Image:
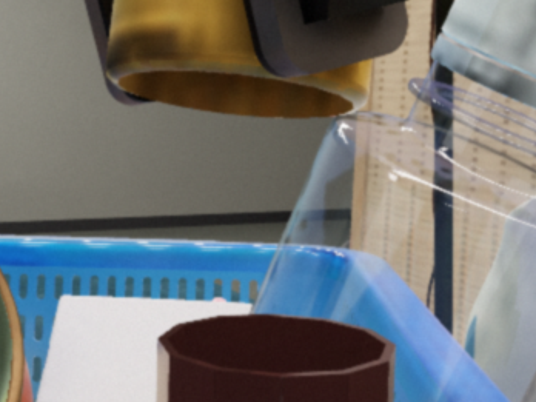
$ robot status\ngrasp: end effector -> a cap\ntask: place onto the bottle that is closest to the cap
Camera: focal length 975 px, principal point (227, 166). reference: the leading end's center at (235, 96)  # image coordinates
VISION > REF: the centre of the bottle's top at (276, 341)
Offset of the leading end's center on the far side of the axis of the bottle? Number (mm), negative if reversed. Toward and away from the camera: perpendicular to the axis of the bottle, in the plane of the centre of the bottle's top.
9
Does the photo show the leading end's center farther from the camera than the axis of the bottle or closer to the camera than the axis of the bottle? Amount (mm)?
9 mm farther
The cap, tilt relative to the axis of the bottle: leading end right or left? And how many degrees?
4 degrees left
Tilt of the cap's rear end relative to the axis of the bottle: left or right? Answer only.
Right
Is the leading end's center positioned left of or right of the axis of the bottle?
Left
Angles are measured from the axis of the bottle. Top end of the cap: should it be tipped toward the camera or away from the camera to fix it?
toward
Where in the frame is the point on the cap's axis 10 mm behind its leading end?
(242, 34)
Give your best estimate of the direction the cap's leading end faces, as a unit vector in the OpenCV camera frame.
[-0.11, 0.99, -0.10]
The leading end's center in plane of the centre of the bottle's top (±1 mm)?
No
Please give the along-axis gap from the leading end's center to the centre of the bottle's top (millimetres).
36
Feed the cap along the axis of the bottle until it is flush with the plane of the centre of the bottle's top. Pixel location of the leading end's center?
(229, 324)
